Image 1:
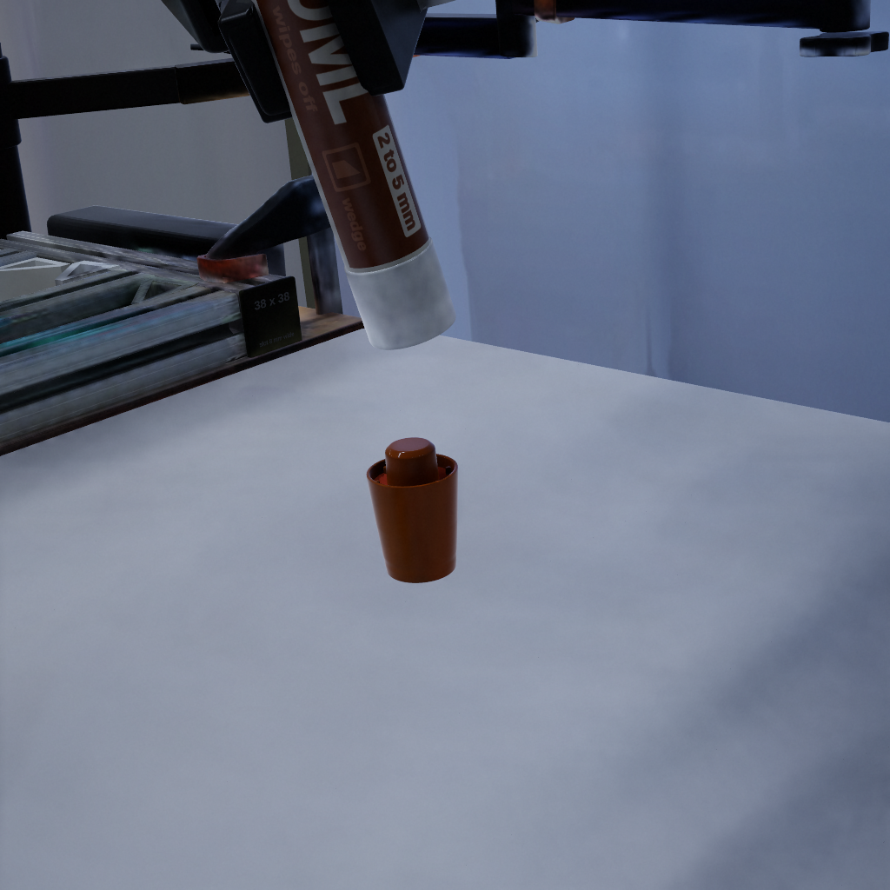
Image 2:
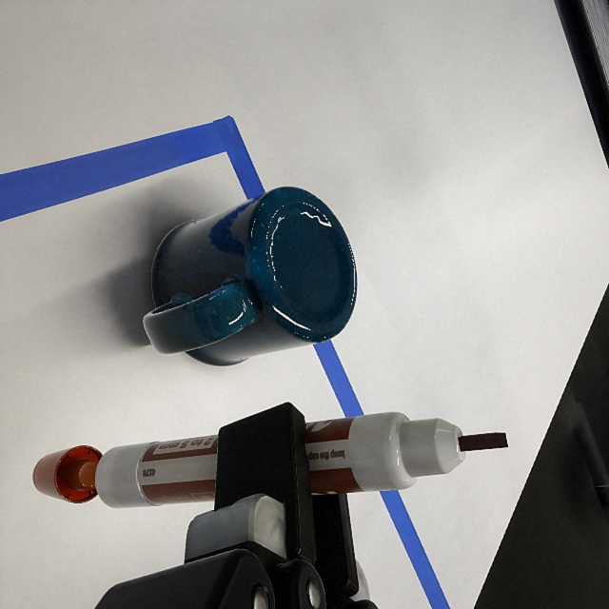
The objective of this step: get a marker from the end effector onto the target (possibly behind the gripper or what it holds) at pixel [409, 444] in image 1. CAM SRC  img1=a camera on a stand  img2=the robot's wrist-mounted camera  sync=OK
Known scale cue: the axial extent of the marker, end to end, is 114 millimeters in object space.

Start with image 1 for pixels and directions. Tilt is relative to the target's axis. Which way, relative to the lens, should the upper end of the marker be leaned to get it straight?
Away from the lens
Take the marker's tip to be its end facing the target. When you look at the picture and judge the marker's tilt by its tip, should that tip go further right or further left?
The tip should go further left.
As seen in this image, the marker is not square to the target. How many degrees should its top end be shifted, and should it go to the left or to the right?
12 degrees, to the right
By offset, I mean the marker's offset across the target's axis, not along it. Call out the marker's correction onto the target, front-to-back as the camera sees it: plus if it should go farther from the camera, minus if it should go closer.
-1.2 mm
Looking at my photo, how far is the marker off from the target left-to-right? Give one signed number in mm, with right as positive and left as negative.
+2.9 mm
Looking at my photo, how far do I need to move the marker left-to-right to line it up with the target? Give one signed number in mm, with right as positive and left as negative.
-2.9 mm
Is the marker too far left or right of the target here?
right
